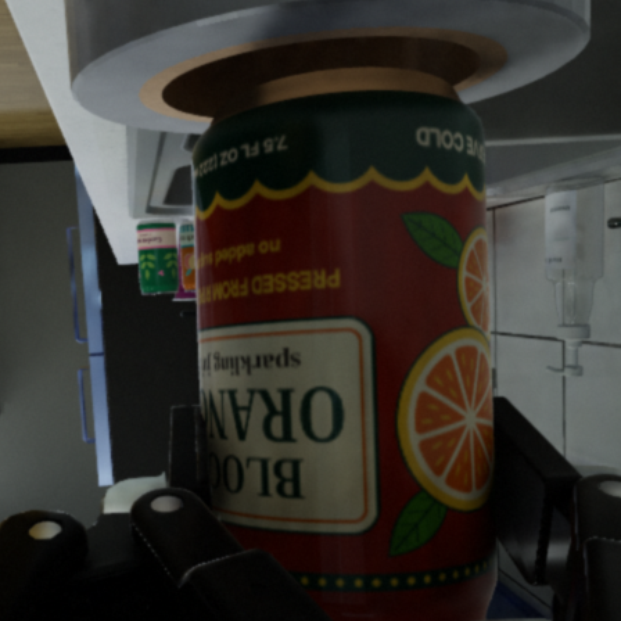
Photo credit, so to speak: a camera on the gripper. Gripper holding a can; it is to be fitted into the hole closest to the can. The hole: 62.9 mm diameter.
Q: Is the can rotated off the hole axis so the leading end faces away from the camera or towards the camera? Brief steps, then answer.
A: If it were straight, the can would be seen about 79° from end-on
It's seen about 72° from end-on
Its rear end leans 79 - 72 = 7° towards the camera, so its leading end points away from the camera
=> away
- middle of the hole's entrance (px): (315, 86)
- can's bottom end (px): (331, 111)
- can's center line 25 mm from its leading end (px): (335, 234)
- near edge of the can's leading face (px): (331, 65)
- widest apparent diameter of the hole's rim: 321 px
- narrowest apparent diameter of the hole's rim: 76 px
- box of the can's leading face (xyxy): [211, 63, 458, 147]
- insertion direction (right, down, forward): [-0.06, -0.99, -0.13]
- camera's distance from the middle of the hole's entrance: 17.3 cm
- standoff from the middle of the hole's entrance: 5.4 mm
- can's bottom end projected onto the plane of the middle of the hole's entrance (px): (330, 84)
